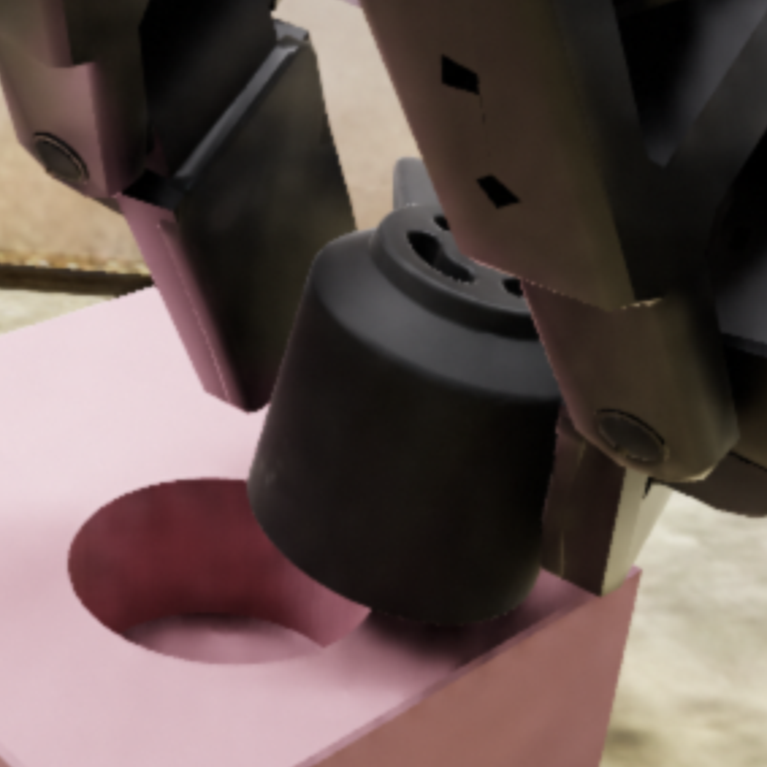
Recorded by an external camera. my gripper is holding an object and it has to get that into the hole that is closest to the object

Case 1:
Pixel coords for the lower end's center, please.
(392, 522)

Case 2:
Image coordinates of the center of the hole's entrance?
(225, 563)

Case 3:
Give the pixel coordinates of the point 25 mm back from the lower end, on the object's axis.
(469, 313)

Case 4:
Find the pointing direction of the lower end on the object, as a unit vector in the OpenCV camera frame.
[-0.25, 0.81, 0.53]

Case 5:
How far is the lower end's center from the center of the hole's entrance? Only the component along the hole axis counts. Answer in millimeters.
5 mm

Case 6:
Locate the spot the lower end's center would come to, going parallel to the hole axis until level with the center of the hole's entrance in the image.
(388, 560)

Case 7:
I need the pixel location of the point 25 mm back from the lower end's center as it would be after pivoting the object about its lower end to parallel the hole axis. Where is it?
(418, 302)

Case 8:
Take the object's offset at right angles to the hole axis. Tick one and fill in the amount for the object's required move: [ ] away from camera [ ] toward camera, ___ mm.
Toward camera, 3 mm

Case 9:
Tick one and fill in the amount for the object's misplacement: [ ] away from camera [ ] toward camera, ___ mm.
Away from camera, 3 mm

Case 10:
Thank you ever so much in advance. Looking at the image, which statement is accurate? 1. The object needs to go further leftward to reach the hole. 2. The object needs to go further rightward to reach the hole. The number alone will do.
1

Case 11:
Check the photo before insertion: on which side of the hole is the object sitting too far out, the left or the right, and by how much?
The right, 17 mm

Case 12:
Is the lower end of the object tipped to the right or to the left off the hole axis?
left

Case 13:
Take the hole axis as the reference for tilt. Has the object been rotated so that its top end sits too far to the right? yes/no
yes

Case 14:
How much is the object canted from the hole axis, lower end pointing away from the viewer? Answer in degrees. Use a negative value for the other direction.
1

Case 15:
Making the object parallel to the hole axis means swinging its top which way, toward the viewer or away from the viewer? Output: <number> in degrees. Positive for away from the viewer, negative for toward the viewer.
1

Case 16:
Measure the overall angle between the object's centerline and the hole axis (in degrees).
11°
